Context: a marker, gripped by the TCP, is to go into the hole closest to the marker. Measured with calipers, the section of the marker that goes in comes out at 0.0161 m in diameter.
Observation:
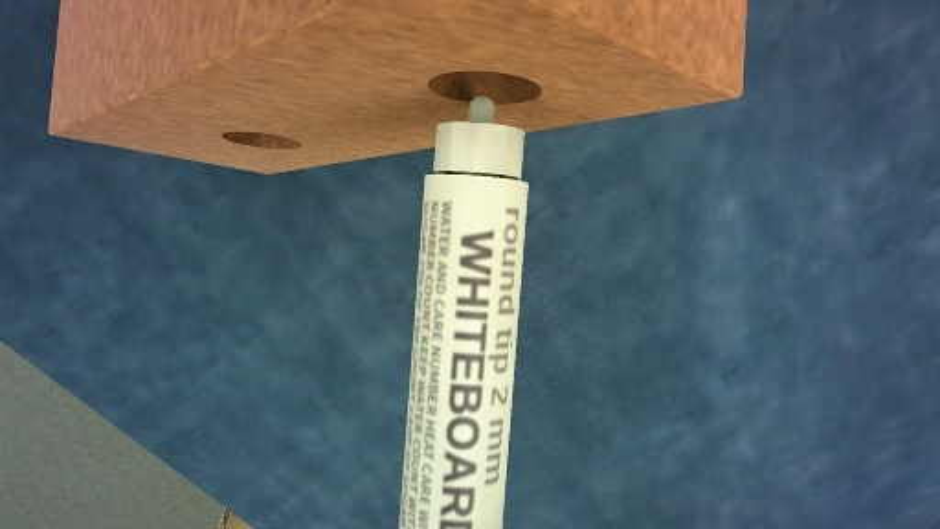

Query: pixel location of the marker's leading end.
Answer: [482, 95]

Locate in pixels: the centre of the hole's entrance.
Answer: [485, 88]

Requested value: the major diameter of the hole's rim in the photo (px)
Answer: 115

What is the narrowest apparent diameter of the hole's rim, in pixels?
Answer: 32

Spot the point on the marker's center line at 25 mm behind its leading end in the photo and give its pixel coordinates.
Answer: [470, 257]

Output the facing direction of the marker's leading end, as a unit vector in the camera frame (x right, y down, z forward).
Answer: [0.07, -1.00, -0.04]

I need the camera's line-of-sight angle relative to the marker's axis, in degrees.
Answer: 80

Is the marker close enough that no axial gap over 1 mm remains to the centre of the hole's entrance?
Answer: yes

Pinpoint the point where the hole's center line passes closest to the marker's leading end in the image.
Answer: [485, 90]

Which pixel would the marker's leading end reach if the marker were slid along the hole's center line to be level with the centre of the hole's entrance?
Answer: [483, 94]

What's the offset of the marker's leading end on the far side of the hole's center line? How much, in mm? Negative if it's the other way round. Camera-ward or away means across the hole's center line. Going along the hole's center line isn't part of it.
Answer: 2.9

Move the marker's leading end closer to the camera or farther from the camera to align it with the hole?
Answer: closer

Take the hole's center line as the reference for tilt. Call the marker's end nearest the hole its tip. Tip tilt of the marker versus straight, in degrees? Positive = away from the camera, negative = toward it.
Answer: -5°
